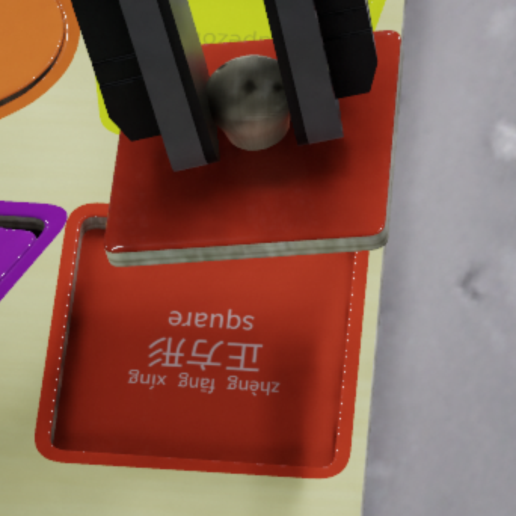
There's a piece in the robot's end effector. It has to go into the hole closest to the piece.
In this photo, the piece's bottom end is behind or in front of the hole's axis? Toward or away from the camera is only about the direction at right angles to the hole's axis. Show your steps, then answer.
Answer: Bottom at [258, 154], hole at [205, 337]
Gap along the axis ≈ 36.6 mm
Pushed straight in, it lands at [264, 293]
Its miss has a component of 40.8 px away from the viewer
Scale that way ≈ 5.31 px/mm
Offset = 40.8 / 5.31 = 7.7 mm
=> Behind
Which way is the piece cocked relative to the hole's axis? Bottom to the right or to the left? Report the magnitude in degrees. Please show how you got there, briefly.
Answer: Bottom at [258, 154]
10 mm back along its center line: [245, 107]
If it were straight, that would be at [256, 113]
The difference has a component of 10.7 px to the left
At about 6.88 px/mm, that's 10.7 / 6.88 = 1.6 mm
Its back end leans asin(1.6 / 10) = 9° that way, so its bottom points to the right
=> Right, 9°
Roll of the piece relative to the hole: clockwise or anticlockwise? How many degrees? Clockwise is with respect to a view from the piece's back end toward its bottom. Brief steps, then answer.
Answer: Across its bottom, its midline runs from [122, 164] to [397, 144]
Matched to the hole, that would run from [122, 162] to [397, 147]
So it's rolled about 1° anticlockwise
=> Anticlockwise, 1°
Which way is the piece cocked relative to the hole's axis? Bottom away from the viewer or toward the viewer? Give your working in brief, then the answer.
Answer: Bottom at [258, 154]
10 mm back along its center line: [245, 107]
If it were straight, that would be at [256, 113]
The difference has a component of 7.7 px away from the viewer
At about 5.52 px/mm, that's 7.7 / 5.52 = 1.4 mm
Its back end leans asin(1.4 / 10) = 8° that way, so its bottom points toward the viewer
=> Toward
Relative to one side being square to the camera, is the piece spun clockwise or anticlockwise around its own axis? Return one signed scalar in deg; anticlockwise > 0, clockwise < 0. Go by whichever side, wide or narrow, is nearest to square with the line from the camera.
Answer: -16
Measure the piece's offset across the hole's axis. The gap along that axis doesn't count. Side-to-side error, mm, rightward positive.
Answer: 9.7 mm
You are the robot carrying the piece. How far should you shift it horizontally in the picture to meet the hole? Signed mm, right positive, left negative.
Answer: -9.7 mm
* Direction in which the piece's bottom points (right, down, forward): [0.19, 0.60, 0.78]
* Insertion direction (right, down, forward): [0.03, 0.50, 0.87]
